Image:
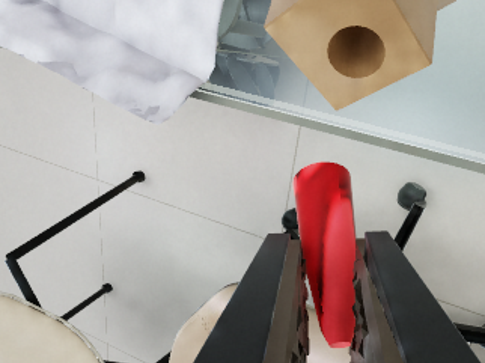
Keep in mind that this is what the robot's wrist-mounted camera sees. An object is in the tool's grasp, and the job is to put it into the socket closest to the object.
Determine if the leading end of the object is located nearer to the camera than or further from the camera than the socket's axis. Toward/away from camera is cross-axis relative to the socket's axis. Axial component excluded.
further

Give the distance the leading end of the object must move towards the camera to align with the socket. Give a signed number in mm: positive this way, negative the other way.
1.9

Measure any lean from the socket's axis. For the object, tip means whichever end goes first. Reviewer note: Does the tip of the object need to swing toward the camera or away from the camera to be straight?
The tip needs to swing 2° toward the camera.

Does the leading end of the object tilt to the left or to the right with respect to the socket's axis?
left

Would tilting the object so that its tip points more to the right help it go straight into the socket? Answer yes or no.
yes
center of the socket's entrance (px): (355, 53)
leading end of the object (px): (321, 181)
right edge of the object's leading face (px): (350, 181)
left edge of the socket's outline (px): (327, 48)
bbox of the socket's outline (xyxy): [327, 25, 385, 78]
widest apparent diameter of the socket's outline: 58 px
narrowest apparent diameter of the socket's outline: 52 px
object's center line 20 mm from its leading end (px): (332, 276)

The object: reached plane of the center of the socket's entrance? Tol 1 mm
no
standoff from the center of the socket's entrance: 32.6 mm
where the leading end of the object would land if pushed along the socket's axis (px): (345, 59)
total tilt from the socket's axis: 14°
